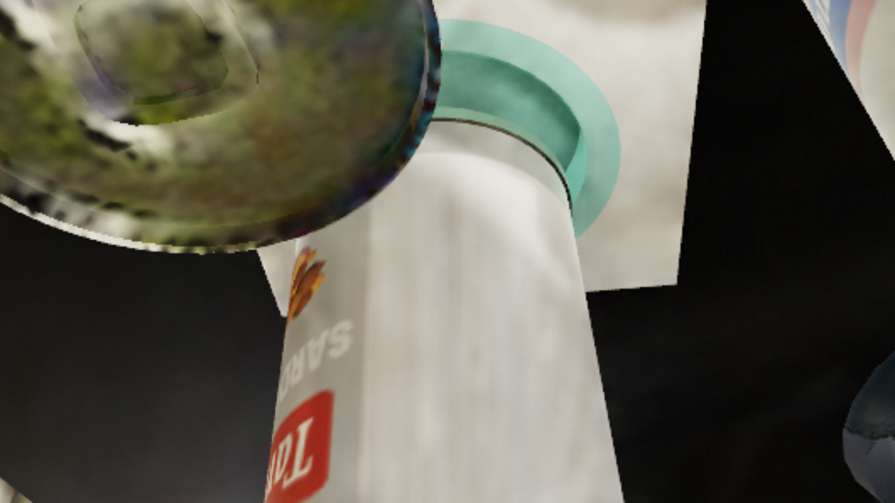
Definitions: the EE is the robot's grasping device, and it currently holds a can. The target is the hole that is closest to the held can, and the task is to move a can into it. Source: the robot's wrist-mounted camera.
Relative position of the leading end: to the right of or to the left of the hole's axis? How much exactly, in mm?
left, 0.4 mm
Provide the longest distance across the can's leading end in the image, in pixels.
271 px
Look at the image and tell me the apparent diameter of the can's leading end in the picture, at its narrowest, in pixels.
188 px
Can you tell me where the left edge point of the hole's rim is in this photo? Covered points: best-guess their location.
[285, 173]
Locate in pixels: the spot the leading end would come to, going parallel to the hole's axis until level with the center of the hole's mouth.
[434, 191]
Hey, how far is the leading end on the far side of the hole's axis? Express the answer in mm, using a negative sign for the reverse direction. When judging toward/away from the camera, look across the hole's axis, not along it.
+5.5
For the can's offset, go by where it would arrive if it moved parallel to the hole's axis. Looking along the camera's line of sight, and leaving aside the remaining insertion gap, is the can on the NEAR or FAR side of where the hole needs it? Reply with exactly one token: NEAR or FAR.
FAR
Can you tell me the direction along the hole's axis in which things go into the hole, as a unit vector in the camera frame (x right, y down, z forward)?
[-0.02, -0.67, 0.74]
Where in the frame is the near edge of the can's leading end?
[433, 106]
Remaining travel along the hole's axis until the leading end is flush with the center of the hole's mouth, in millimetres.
5.4 mm
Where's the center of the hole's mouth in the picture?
[436, 171]
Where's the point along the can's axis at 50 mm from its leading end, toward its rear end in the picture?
[442, 446]
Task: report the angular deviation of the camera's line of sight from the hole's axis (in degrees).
44.0°
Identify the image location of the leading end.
[434, 210]
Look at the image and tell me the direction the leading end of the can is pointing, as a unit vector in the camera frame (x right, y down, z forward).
[-0.04, -0.67, 0.74]
